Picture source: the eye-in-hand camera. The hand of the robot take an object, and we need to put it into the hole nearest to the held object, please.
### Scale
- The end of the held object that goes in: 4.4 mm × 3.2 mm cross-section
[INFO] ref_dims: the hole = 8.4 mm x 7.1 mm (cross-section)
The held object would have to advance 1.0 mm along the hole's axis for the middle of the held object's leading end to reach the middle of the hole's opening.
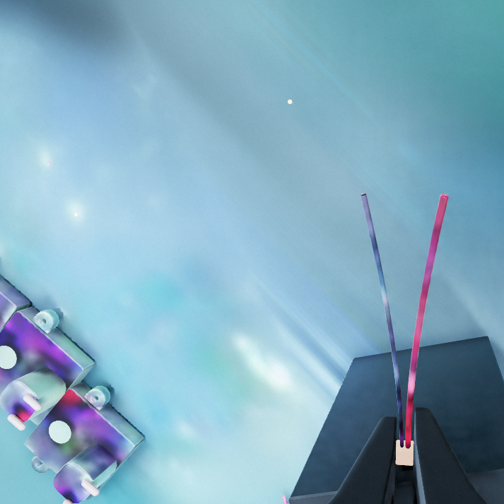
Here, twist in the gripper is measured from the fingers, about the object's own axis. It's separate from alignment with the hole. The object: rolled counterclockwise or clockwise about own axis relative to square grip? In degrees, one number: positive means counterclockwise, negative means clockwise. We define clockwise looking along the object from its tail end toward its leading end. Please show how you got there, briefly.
Across its leading end, its midline runs from [395, 458] to [414, 460]
Square in the fingers, that would run from [395, 458] to [414, 459]
So it's rolled about 1° clockwise
Answer: -1

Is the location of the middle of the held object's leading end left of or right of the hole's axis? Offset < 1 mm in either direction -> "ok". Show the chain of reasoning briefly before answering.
Leading end at [404, 459], hole at [416, 460]
Gap along the axis ≈ 1.0 mm
Pushed straight in, it lands at [405, 463]
Its miss has a component of 10.9 px left
Scale that way ≈ 4.3 px/mm
Offset = 10.9 / 4.3 = 2.5 mm
Answer: left

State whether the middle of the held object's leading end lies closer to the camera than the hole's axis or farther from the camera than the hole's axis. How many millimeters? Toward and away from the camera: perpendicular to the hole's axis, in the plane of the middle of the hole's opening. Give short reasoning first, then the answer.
Leading end at [404, 459], hole at [416, 460]
Gap along the axis ≈ 1.0 mm
Pushed straight in, it lands at [405, 463]
Its miss has a component of 0.5 px closer to the camera
Scale that way ≈ 2.33 px/mm
Offset = 0.5 / 2.33 = 0.2 mm
Answer: 0.2 mm closer

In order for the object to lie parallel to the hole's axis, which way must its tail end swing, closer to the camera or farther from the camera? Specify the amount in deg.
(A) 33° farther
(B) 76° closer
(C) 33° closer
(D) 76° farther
A

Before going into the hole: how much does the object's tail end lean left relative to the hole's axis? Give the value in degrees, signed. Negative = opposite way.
-7

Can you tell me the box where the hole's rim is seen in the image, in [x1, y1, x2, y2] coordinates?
[397, 450, 434, 471]

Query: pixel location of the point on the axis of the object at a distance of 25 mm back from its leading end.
[405, 395]

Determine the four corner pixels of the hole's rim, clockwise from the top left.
[399, 454], [434, 450], [434, 466], [397, 471]

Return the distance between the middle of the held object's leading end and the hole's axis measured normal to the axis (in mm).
2.5
